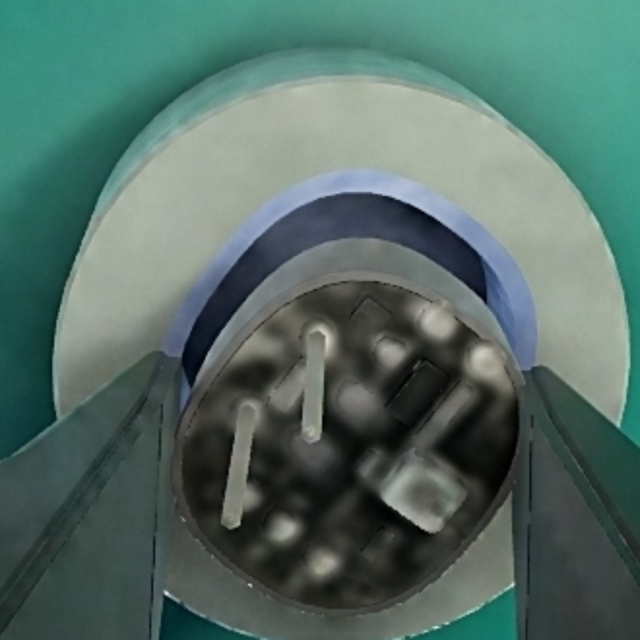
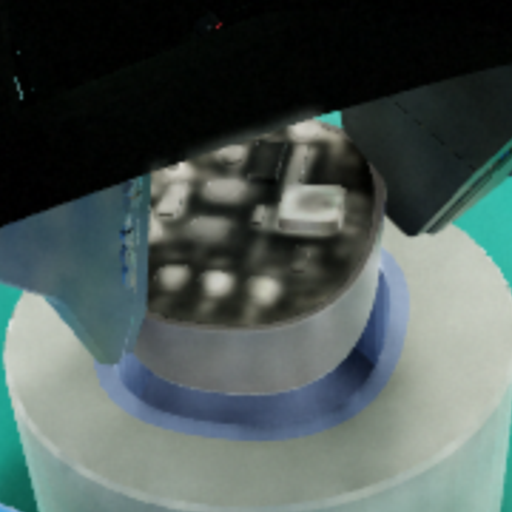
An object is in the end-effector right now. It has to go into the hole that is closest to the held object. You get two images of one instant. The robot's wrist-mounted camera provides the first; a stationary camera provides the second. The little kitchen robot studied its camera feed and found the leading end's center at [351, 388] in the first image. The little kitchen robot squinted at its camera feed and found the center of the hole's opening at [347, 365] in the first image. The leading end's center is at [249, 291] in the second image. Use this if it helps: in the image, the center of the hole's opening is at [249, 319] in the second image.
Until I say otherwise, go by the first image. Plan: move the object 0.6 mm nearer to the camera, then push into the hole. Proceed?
No. Swing the object's rear end 6° to the right and 5° nearer to the camera, pivoting on its leading end. Then make that move, and push it straight in.
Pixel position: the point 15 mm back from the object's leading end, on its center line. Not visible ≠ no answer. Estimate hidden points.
[350, 477]
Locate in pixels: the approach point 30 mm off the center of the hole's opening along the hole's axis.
[386, 506]
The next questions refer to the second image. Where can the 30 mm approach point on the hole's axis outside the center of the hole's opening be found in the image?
[230, 50]
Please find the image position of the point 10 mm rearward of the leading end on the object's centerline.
[239, 217]
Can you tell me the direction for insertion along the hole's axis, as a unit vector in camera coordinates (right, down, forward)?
[0.20, 0.72, 0.66]
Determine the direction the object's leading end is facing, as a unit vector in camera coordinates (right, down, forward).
[0.25, 0.62, 0.75]
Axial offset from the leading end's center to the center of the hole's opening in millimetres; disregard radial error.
4.1 mm
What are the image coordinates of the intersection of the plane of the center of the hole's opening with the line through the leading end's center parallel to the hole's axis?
[251, 323]
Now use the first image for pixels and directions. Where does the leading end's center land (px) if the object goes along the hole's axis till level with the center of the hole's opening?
[346, 373]
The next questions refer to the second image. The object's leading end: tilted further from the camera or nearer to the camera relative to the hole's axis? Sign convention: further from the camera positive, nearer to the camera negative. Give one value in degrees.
8
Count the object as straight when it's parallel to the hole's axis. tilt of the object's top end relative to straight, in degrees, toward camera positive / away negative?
+8°
